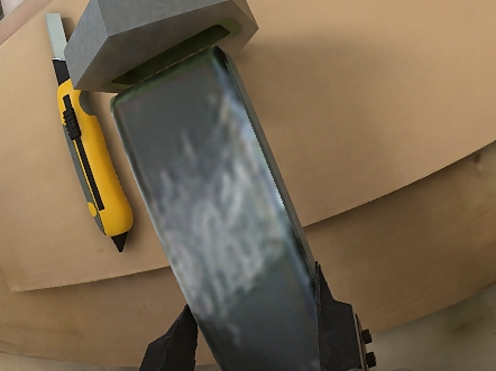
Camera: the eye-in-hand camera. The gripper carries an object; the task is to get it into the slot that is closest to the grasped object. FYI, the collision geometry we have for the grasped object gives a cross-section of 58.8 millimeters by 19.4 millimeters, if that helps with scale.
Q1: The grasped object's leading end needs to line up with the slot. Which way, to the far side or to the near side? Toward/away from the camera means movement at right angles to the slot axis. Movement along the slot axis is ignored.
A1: Far side
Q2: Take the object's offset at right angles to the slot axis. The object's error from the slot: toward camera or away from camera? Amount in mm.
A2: Toward camera, 4 mm.
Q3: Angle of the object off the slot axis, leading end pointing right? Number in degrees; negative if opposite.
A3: -0.4
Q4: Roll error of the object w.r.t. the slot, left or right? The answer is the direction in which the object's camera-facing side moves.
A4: Right
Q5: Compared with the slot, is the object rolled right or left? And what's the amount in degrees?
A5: Right, 2.2 deg
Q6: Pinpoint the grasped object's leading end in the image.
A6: (166, 74)
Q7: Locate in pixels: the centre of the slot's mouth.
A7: (169, 57)
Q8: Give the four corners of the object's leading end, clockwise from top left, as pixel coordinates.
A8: (107, 98), (215, 42), (227, 50), (126, 100)
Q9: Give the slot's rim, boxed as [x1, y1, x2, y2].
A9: [108, 22, 232, 85]
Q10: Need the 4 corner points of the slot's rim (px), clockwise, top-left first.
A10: (108, 82), (217, 22), (232, 33), (131, 85)
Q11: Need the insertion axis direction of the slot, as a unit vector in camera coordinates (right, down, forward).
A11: [-0.36, -0.92, 0.16]
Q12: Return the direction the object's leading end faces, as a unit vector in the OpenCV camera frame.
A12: [-0.37, -0.92, 0.16]
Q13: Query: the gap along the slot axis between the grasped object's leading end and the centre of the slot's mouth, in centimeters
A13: 0.8 cm
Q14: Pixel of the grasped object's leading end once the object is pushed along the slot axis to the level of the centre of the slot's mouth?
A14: (160, 57)
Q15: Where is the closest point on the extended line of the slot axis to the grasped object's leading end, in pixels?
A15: (175, 73)
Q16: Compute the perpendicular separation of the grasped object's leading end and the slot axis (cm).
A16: 0.6 cm
